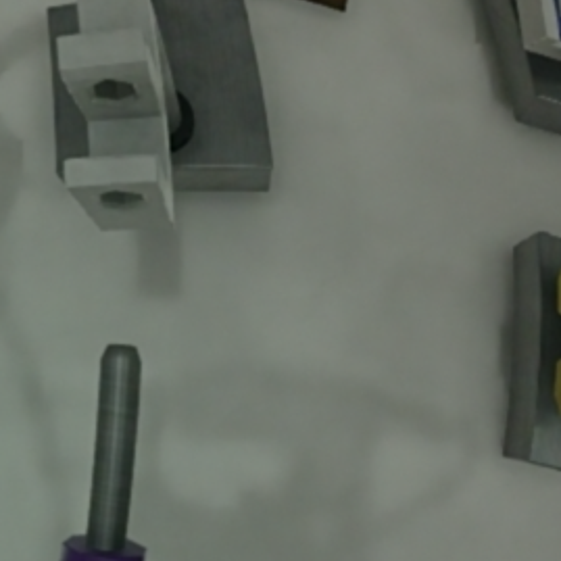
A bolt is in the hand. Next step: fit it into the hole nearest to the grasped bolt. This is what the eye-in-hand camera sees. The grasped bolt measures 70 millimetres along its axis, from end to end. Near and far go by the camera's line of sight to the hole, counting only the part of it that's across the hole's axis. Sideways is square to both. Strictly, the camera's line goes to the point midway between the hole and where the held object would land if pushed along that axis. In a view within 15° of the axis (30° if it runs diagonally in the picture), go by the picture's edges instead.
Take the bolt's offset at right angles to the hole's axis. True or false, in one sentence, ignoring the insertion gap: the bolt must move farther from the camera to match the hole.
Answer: True, it must move farther from the camera.

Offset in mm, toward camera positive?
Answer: 6 mm
